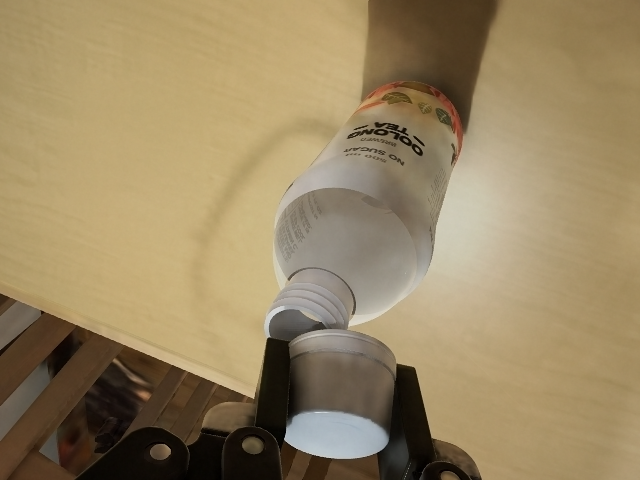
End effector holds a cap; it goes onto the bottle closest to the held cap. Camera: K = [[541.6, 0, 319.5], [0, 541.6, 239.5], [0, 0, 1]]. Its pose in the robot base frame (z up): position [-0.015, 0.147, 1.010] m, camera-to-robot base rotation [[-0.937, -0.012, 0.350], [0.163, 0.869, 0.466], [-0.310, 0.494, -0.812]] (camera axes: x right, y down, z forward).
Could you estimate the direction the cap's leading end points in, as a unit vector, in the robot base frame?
[0.16, -0.30, -0.94]
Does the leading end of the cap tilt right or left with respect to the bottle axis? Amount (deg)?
left, 16°
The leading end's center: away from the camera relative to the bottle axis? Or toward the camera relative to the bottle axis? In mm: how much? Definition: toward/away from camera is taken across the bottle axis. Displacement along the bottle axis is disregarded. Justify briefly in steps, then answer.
Leading end at [339, 360], bottle at [299, 336]
Gap along the axis ≈ 12.8 mm
Pushed straight on, it lands at [351, 332]
Its miss has a component of 26.1 px toward the camera
Scale that way ≈ 2.28 px/mm
Offset = 26.1 / 2.28 = 11.4 mm
Answer: toward, 11.4 mm
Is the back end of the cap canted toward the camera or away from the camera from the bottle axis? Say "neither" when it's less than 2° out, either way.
away
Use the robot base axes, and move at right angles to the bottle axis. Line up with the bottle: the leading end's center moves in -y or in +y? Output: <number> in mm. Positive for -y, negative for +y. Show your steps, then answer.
Move right ≈ -14.2 mm, along [-0.88, 0.48, 0.00]
Move away from the camera ≈ 11.5 mm, along [0.48, 0.88, 0.00]
y: -14.2 × 0.48 + 11.5 × 0.88 = 3.3 mm
Answer: -3.3
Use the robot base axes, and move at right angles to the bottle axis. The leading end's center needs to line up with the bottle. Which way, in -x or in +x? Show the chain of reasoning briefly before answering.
Move right ≈ -14.2 mm, along [-0.88, 0.48, 0.00]
Move away from the camera ≈ 11.5 mm, along [0.48, 0.88, 0.00]
x: -14.2 × -0.88 + 11.5 × 0.48 = 18.0 mm
Answer: +x
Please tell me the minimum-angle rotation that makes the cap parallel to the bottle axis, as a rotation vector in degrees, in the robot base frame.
[17, 9, 0]
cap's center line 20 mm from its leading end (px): [334, 425]
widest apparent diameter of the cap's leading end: 112 px
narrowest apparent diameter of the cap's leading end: 59 px
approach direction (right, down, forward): [0.31, -0.49, 0.81]
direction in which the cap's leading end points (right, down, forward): [0.10, -0.72, 0.68]
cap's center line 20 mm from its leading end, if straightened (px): [318, 411]
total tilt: 20°
